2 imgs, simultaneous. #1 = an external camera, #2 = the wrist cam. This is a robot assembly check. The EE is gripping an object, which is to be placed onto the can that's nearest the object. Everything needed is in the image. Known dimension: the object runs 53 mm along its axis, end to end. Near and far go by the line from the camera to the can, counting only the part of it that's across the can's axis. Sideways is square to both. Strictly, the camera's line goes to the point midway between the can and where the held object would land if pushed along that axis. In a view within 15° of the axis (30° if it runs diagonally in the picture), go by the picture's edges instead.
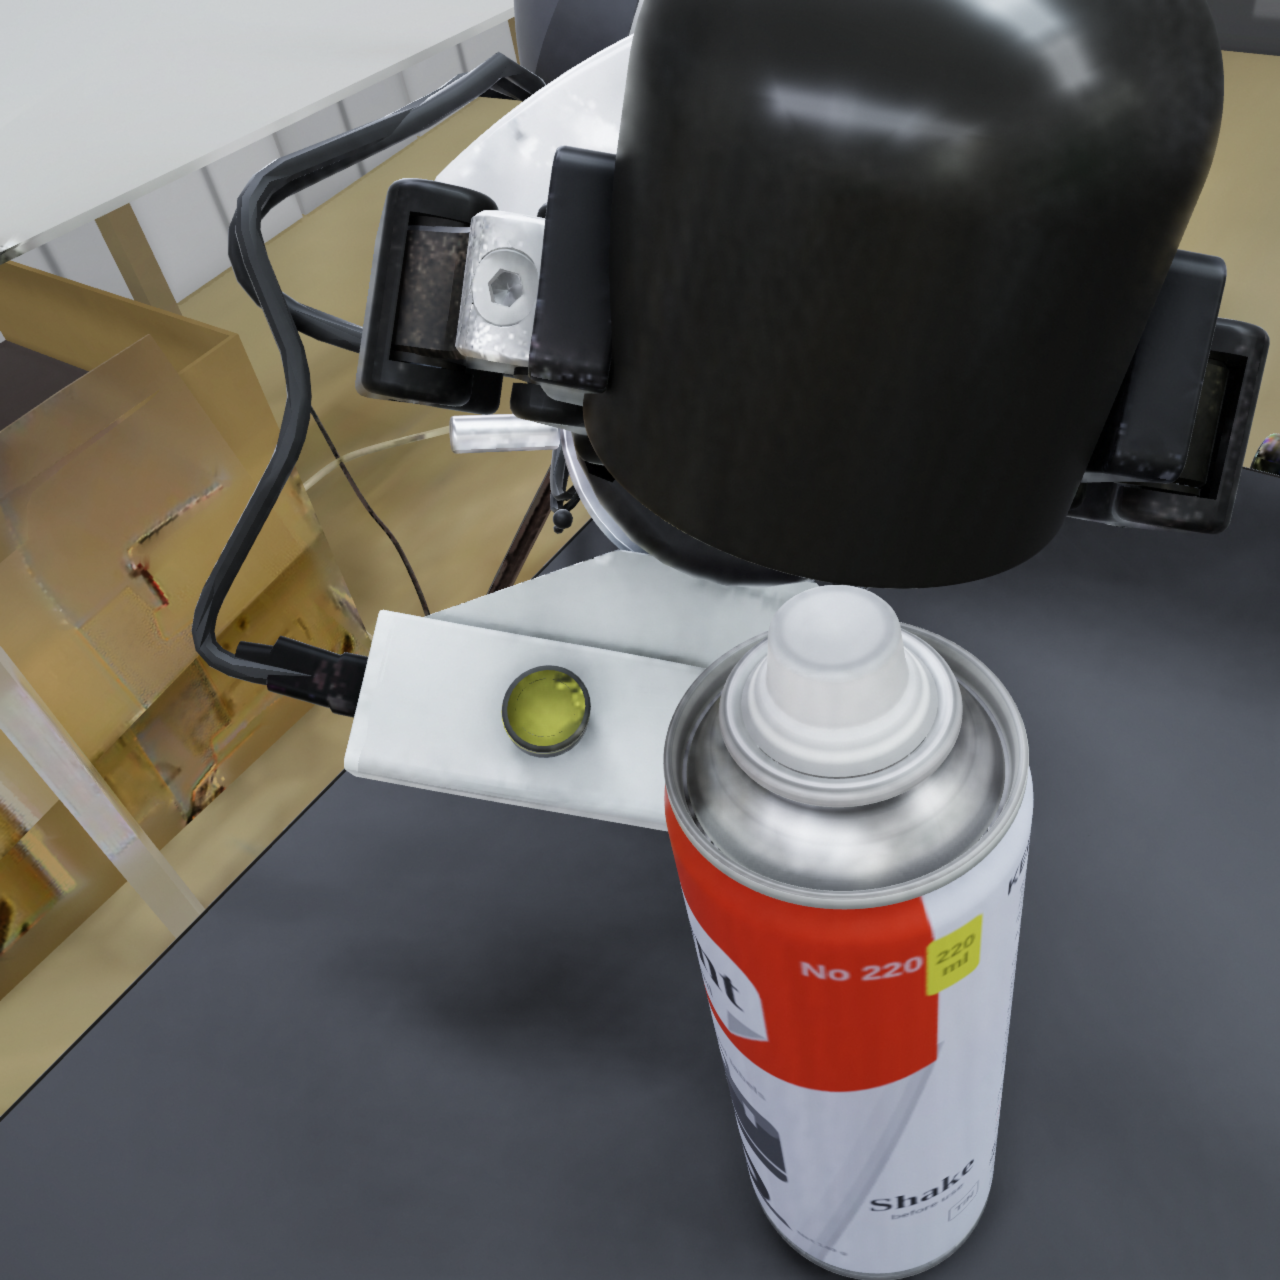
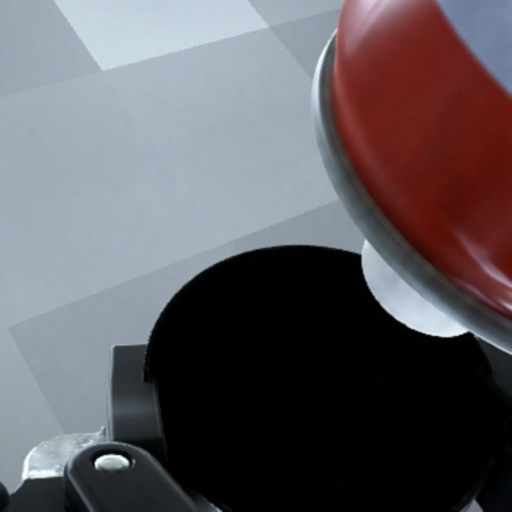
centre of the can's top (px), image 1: (834, 627)
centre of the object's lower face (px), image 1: (826, 434)
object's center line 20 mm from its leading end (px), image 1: (872, 260)
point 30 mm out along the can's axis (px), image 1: (821, 436)
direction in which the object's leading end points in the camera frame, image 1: [-0.13, 0.75, 0.65]
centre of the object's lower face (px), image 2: (317, 378)
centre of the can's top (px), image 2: (421, 279)
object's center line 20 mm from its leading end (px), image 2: (301, 443)
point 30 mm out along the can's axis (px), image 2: (319, 382)
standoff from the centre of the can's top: 31.4 mm
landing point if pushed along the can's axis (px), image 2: (422, 270)
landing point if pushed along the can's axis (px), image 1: (838, 635)
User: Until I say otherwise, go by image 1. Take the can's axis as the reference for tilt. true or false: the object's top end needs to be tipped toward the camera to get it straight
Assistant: true
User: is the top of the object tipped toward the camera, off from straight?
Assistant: no
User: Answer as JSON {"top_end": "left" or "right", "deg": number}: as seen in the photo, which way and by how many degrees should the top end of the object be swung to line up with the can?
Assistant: {"top_end": "left", "deg": 16}
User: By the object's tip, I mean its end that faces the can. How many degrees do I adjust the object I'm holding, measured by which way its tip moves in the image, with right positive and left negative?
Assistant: 16°
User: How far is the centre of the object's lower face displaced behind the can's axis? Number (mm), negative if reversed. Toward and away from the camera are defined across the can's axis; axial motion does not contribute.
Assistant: -1.5
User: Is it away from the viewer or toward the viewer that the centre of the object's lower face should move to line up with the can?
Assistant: away
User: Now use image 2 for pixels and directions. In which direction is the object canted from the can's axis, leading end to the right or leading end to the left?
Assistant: left
